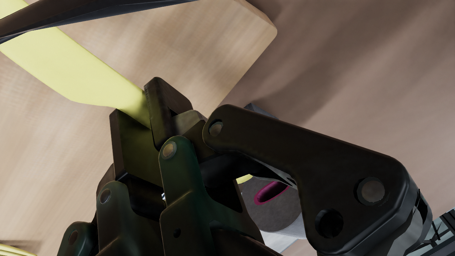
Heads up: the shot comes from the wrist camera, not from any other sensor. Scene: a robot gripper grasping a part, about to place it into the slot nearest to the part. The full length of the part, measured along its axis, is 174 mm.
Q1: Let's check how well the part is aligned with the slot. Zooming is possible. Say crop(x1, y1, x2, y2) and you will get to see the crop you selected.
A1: crop(220, 140, 320, 240)
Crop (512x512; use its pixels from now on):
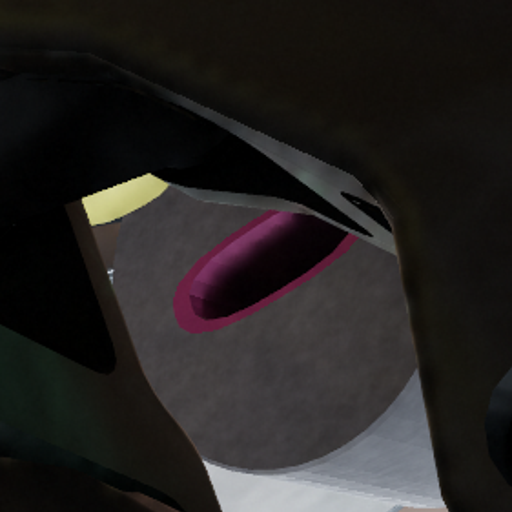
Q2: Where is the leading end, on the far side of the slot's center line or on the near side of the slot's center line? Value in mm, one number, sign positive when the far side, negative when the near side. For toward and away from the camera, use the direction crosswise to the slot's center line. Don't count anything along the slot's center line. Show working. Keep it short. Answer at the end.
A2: Leading end at (136, 200), slot at (269, 256)
Gap along the axis ≈ 22.2 mm
Pushed straight in, it lands at (251, 240)
Its miss has a component of 22.0 px to the far side
Scale that way ≈ 6.48 px/mm
Offset = 22.0 / 6.48 = 3.4 mm
Answer: +3.4
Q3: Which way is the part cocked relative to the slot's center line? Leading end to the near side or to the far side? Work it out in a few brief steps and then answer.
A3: If it were straight, the part would be seen about 43° from end-on
It's seen about 38° from end-on
Its rear end leans 43 - 38 = 5° to the near side, so its leading end points to the far side
Answer: far side
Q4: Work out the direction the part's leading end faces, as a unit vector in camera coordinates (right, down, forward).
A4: [0.55, 0.46, 0.70]
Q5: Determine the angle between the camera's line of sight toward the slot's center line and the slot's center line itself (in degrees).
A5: 38
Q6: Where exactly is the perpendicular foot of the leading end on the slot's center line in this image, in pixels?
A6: (153, 217)
